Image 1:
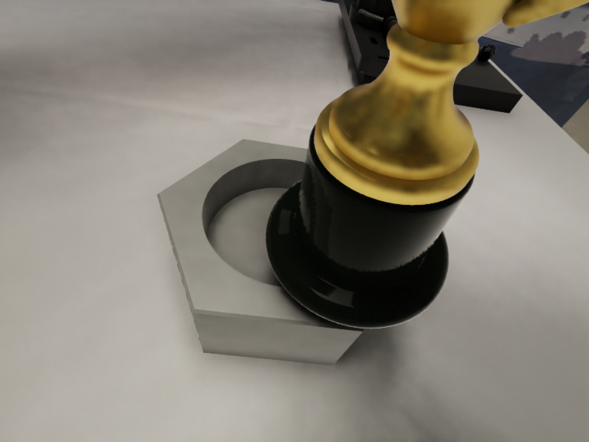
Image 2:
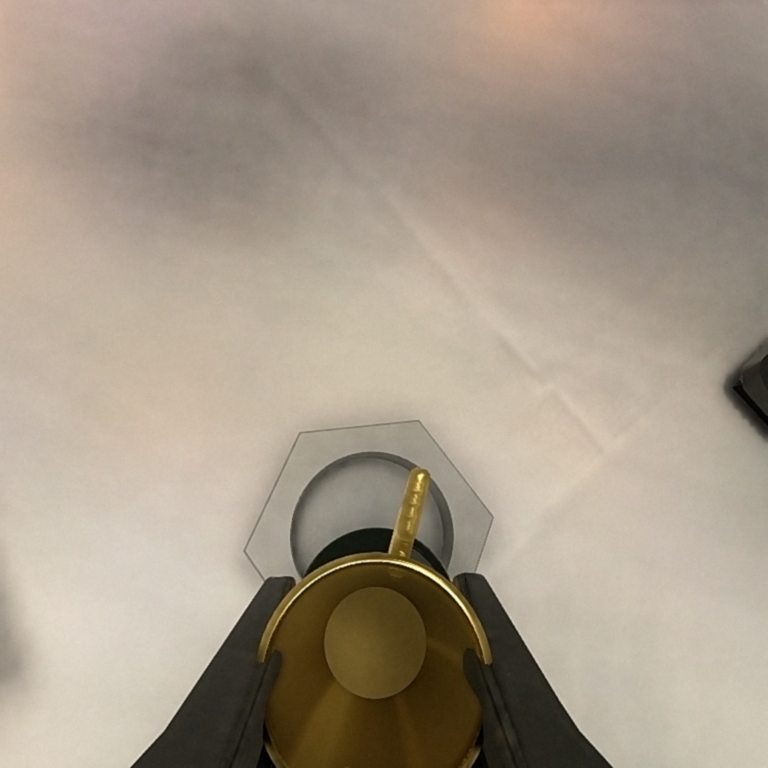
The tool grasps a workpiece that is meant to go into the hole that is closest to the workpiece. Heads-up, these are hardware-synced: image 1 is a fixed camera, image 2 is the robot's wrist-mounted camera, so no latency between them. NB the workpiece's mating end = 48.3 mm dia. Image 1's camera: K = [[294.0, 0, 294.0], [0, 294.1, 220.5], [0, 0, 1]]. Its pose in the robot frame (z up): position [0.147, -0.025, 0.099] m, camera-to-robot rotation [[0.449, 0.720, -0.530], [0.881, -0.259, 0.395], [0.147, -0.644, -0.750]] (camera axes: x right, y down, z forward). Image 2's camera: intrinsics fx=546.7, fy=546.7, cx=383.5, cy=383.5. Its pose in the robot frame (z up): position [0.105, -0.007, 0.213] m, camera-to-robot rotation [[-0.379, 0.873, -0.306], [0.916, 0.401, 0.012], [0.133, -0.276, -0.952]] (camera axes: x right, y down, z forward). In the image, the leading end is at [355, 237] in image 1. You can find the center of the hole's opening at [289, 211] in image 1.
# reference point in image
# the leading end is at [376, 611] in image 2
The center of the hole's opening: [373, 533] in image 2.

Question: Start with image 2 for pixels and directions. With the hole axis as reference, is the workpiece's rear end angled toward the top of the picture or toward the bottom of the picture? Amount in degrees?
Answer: Up, 2 deg
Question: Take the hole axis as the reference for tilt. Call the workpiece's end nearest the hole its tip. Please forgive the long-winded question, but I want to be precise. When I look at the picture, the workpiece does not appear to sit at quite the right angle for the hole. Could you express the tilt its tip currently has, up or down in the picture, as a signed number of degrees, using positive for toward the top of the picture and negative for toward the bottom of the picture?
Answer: -2°
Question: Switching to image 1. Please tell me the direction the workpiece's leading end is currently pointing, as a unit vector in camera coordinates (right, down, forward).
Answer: [-0.05, 0.59, 0.80]
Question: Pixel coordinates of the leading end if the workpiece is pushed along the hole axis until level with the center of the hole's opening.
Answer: [346, 254]
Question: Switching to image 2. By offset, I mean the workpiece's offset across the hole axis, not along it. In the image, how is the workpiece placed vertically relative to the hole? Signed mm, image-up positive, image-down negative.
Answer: -22 mm
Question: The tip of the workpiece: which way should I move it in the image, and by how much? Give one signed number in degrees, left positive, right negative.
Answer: 7°
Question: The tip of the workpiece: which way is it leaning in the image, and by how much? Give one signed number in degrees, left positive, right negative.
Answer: -7°
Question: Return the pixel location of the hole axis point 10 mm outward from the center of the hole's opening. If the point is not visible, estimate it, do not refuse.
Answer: [377, 532]
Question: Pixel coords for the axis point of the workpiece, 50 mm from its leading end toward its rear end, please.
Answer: [375, 633]
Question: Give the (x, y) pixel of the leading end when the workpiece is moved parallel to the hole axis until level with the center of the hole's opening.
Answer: [373, 608]
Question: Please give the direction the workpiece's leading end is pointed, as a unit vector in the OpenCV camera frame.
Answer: [-0.01, 0.30, 0.95]
